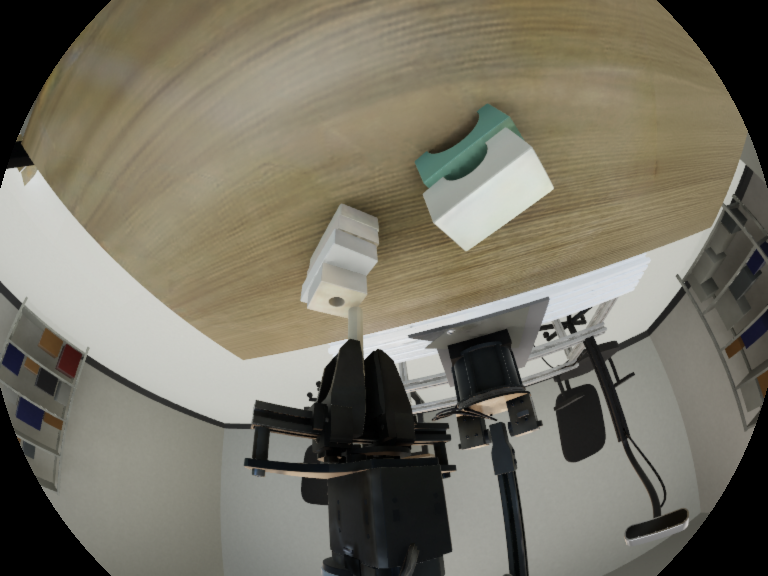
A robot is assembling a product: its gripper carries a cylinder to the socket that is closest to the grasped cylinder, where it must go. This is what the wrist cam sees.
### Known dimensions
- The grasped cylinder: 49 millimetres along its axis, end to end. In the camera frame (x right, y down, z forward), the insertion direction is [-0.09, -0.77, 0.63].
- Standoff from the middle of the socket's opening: 3.9 mm
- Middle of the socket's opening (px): [336, 302]
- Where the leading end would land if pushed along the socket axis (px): [355, 305]
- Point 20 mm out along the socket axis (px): [336, 330]
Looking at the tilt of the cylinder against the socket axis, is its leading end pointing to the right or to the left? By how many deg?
Right, 1.4 degrees
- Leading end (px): [355, 310]
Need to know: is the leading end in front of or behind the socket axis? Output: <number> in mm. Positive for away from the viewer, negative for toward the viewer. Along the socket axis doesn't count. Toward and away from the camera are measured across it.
3.8
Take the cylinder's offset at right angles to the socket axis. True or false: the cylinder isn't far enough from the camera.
False
